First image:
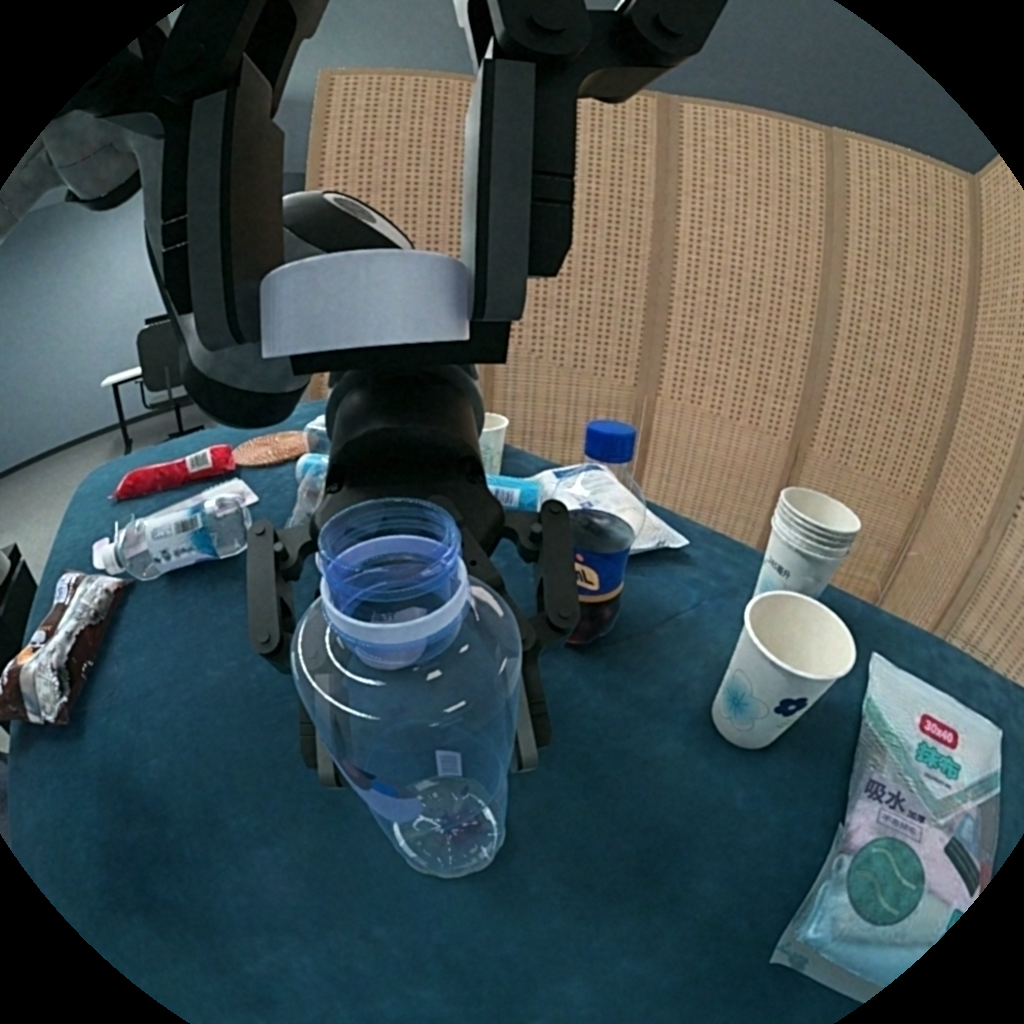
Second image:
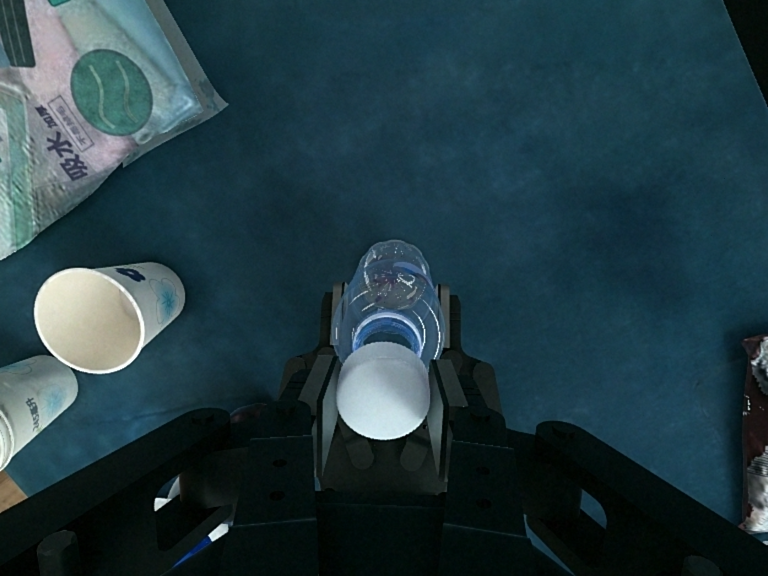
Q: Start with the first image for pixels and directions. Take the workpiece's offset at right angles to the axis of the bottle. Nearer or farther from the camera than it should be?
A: nearer
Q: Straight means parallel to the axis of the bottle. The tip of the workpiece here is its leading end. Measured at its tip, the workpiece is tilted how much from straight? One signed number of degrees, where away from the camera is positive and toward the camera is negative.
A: -5°
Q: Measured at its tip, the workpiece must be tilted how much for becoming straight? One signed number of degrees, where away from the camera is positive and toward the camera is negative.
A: +5°
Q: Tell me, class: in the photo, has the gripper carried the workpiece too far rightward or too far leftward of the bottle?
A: It has carried it too far leftward.
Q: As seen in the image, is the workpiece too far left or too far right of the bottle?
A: Too far left
